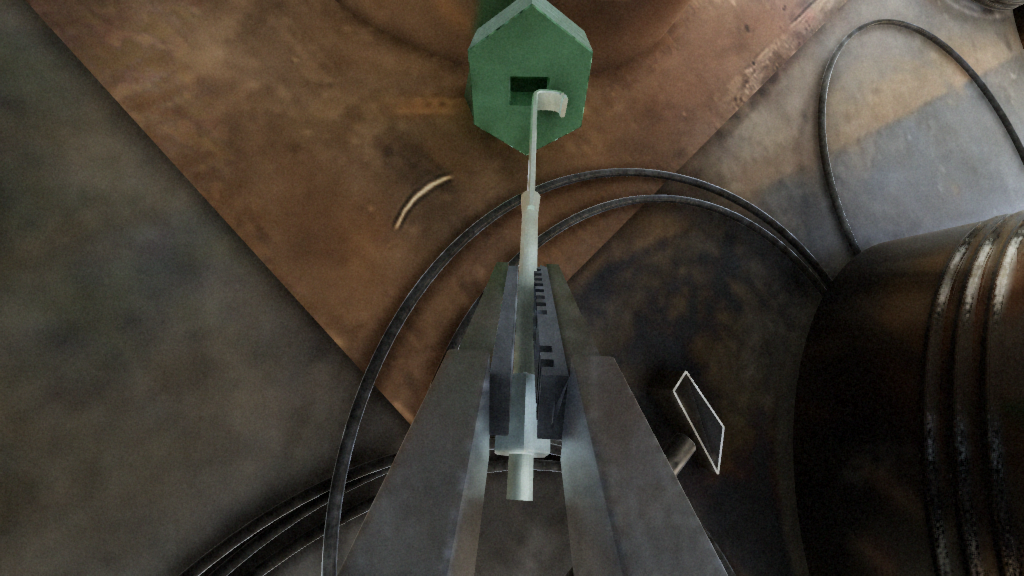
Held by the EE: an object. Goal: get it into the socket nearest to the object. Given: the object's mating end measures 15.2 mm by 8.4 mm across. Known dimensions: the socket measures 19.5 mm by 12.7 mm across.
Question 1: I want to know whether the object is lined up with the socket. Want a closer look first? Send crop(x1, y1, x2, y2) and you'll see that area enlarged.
crop(480, 30, 640, 190)
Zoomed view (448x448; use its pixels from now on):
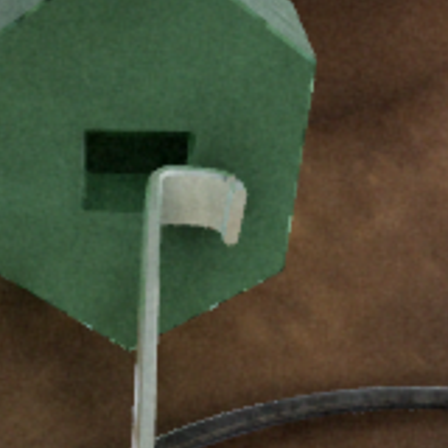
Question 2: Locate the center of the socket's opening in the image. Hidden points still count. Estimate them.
[136, 172]
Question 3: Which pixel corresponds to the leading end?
[192, 193]
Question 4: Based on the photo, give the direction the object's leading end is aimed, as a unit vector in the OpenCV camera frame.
[0.06, -0.85, 0.53]
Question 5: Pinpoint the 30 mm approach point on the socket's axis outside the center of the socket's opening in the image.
[134, 244]
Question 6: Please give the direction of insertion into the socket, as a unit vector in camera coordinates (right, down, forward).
[0.04, -0.76, 0.65]
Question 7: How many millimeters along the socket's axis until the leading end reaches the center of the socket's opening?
18.0 mm
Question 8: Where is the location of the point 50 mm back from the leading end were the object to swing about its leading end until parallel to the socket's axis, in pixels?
[206, 348]
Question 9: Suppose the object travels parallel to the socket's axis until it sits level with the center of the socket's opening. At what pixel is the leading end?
[189, 153]
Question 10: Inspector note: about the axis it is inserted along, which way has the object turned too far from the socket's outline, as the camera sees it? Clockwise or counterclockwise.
clockwise
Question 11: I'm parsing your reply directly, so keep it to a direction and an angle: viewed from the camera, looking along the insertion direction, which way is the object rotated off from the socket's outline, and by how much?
clockwise 3°
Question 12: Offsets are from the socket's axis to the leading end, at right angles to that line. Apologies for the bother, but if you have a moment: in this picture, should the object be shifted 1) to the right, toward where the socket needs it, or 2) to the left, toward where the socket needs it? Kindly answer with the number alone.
2
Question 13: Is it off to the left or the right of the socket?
right
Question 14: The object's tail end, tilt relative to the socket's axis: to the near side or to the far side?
Far side
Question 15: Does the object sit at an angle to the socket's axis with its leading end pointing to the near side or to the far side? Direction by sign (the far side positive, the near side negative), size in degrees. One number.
-9
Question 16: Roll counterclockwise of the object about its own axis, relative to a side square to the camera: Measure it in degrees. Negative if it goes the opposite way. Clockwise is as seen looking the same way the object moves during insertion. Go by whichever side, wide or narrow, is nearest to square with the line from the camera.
-9
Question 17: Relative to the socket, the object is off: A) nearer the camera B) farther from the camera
A
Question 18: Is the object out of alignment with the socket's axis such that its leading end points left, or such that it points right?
Right
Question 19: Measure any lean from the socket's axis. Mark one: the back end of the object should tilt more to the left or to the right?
right
